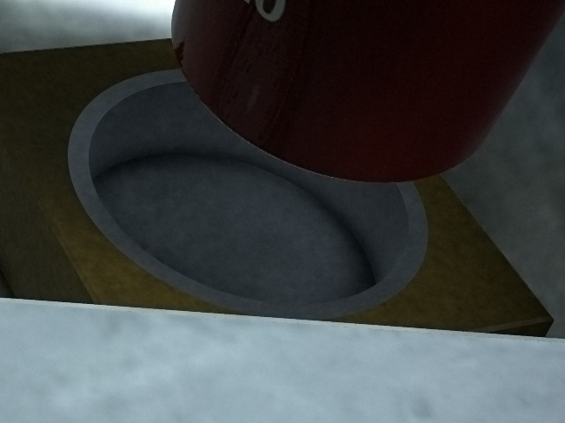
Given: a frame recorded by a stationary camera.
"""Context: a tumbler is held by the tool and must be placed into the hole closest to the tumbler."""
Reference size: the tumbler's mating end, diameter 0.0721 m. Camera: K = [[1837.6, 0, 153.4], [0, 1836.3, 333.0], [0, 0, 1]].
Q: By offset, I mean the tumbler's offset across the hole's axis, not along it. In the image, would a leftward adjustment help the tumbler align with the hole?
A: Yes
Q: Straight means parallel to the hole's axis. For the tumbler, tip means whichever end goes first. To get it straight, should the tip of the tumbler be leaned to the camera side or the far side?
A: Lean it 5° to the camera side.
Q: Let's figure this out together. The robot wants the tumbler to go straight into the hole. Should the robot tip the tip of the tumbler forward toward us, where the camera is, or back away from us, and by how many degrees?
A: Forward toward us, 5 degrees.
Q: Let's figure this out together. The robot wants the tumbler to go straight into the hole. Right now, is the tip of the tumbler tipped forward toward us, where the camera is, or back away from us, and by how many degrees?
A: Back away from us, 5 degrees.
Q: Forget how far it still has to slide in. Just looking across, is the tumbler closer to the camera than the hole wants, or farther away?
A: closer
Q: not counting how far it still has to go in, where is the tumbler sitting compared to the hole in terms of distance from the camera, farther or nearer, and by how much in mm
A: nearer, 9.3 mm
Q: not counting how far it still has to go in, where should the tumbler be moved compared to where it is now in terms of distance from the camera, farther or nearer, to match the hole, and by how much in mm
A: farther, 9.3 mm
